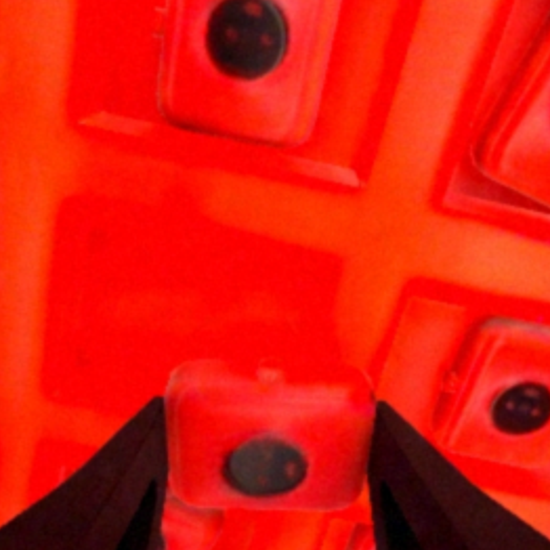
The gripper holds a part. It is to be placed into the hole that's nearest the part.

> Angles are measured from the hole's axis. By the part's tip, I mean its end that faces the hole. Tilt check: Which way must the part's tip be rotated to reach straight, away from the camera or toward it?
The tip must be rotated 4° away from the camera.

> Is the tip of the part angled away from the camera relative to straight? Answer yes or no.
no

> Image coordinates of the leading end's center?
[268, 423]

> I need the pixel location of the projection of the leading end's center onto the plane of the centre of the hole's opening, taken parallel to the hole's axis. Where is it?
[271, 372]

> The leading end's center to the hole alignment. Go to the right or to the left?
Left

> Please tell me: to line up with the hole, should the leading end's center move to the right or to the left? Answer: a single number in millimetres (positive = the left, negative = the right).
20.9

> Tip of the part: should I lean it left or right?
Right.

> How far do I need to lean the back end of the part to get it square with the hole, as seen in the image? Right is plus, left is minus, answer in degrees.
-2°

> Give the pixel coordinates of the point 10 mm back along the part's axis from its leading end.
[268, 461]

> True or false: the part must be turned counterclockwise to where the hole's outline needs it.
False

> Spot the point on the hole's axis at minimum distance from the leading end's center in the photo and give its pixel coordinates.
[173, 387]

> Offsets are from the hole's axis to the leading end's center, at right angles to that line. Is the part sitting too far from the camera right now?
Yes

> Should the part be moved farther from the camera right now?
No

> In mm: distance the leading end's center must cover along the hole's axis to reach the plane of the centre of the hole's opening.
18.2 mm

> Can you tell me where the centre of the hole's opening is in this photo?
[188, 340]

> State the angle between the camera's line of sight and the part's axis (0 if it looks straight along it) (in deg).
45

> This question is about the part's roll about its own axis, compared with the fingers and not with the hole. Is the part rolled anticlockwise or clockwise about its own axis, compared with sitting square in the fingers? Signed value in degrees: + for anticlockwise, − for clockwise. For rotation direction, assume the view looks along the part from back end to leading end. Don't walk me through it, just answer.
-1

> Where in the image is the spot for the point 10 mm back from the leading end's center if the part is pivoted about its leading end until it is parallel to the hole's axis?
[267, 458]

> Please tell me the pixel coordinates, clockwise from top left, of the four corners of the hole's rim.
[68, 219], [339, 278], [290, 444], [51, 396]
